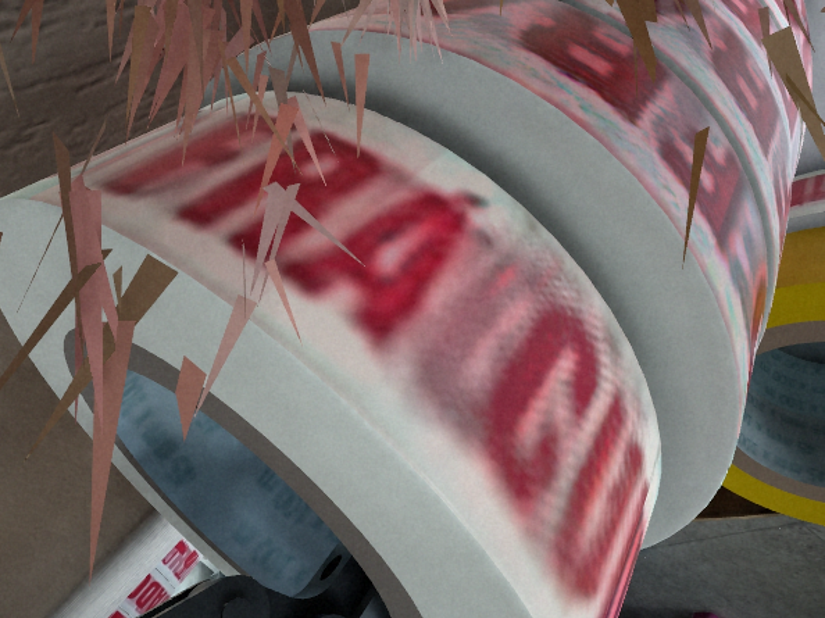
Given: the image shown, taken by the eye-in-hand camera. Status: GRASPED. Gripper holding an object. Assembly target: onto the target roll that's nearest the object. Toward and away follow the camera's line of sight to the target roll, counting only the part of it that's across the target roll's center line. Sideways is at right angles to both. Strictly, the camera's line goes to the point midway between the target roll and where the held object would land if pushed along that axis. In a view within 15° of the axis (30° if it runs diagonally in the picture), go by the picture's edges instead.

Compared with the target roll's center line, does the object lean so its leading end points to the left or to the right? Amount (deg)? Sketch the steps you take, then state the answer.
Leading end at (357, 381)
30 mm back along its center line: (276, 469)
If it were straight, that would be at (277, 469)
The difference has a component of 0.2 px to the left
At about 4.58 px/mm, that's 0.2 / 4.58 = 0.0 mm
Its tail end leans asin(0.0 / 30) = 0° that way
So: 0°
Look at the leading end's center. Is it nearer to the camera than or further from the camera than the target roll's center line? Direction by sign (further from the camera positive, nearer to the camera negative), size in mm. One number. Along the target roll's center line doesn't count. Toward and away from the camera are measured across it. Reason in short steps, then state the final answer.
Leading end at (357, 381), target roll at (387, 359)
Gap along the axis ≈ 7.1 mm
Pushed straight on, it lands at (372, 364)
Its miss has a component of 13.6 px further from the camera
Scale that way ≈ 2.21 px/mm
Offset = 13.6 / 2.21 = 6.2 mm
So: 6.2
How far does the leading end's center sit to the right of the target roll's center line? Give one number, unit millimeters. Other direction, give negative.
-1.9
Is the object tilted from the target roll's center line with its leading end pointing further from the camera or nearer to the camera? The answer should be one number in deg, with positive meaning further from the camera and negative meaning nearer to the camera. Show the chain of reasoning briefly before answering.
Leading end at (357, 381)
30 mm back along its center line: (276, 469)
If it were straight, that would be at (277, 469)
The difference has a component of 0.8 px further from the camera
At about 1.55 px/mm, that's 0.8 / 1.55 = 0.5 mm
Its tail end leans asin(0.5 / 30) = 1° that way, so its leading end points nearer to the camera
So: -1
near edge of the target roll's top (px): (595, 132)
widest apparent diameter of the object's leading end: 609 px
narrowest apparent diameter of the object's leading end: 339 px
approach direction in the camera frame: [0.55, -0.58, 0.60]
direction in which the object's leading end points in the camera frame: [0.56, -0.59, 0.58]
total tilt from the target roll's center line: 1°
